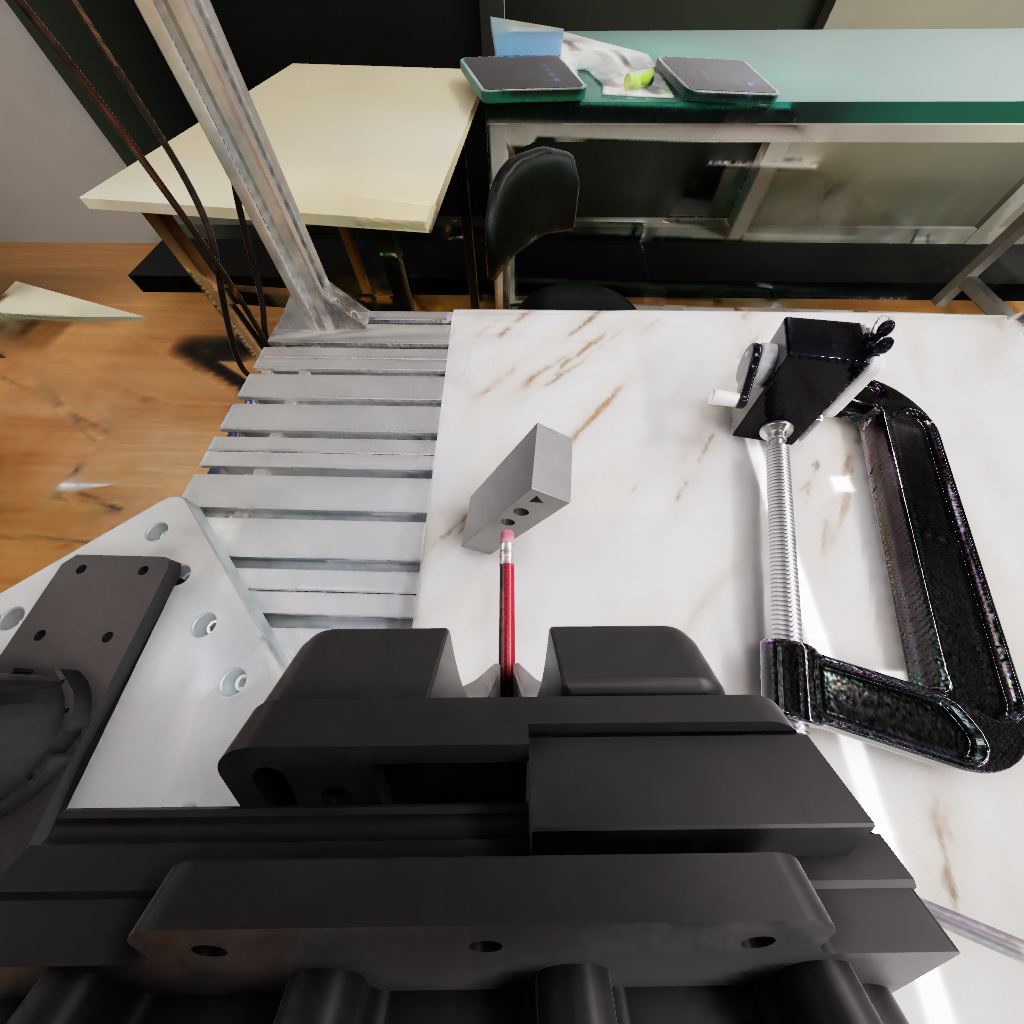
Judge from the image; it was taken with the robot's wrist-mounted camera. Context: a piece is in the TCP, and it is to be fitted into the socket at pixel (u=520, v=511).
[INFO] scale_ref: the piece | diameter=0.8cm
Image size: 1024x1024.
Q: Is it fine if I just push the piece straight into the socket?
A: Not yet. Tilt the piece's tail end 6 deg left and 3 deg away from the camera, pivoting on its leading end. Move the piece 6.2 mm right and 4.1 mm towards the camera. Then push it straight in.
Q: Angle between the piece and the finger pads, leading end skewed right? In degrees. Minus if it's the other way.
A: 0
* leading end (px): [507, 531]
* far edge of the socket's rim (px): [520, 515]
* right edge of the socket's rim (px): [528, 512]
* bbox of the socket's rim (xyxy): [512, 508, 528, 515]
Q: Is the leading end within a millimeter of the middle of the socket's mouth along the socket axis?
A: no
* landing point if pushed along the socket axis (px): [509, 514]
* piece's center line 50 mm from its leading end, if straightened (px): [495, 627]
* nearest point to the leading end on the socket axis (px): [518, 529]
